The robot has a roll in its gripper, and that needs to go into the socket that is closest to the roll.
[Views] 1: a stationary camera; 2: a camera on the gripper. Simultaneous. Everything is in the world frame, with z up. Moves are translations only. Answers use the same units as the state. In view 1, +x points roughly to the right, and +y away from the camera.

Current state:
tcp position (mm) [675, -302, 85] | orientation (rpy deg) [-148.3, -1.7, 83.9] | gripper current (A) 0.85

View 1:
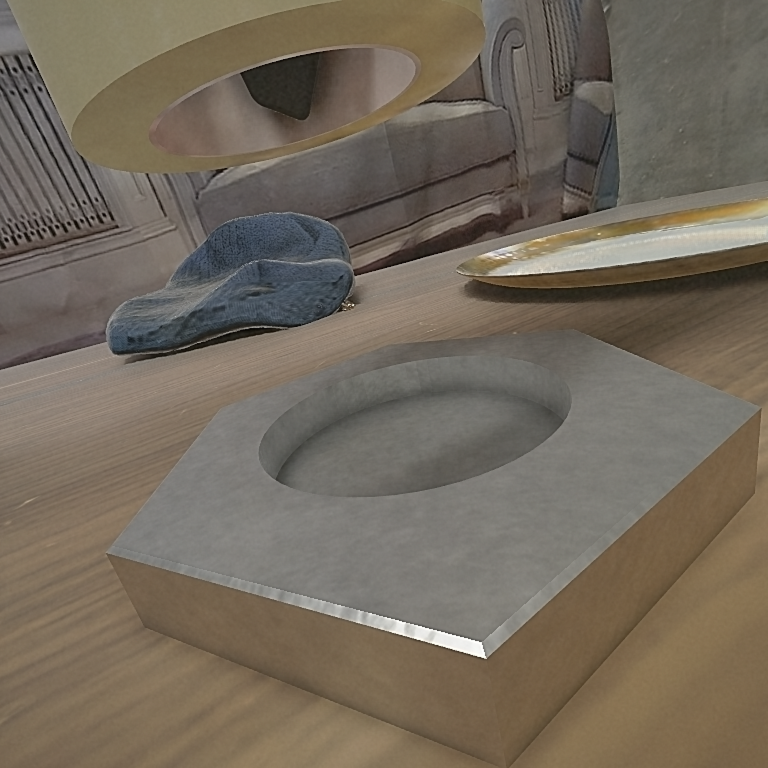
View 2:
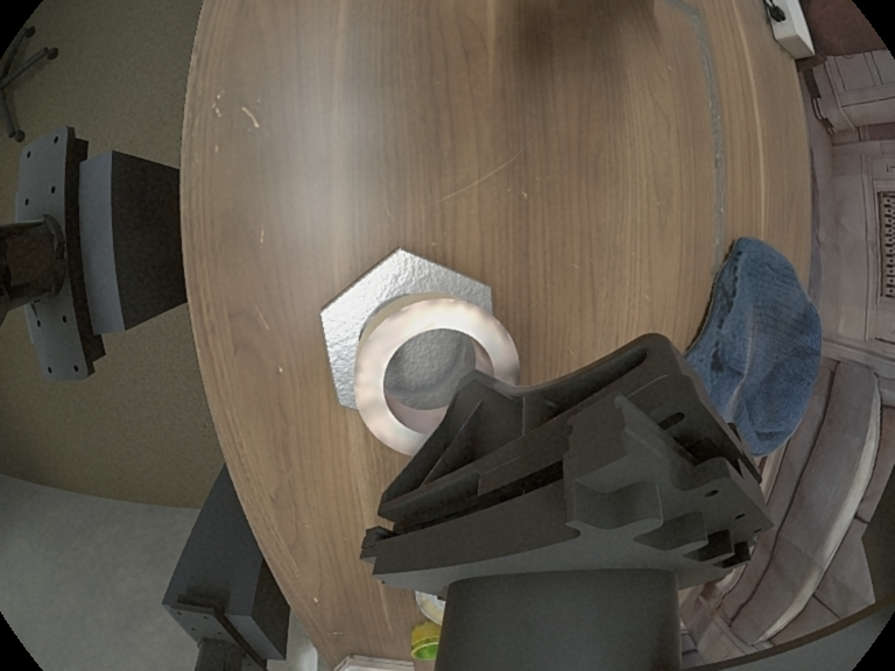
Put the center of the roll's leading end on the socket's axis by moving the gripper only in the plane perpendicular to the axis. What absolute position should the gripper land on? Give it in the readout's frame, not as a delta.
[684, -297, 85]

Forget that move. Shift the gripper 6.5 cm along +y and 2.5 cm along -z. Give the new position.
[675, -237, 60]
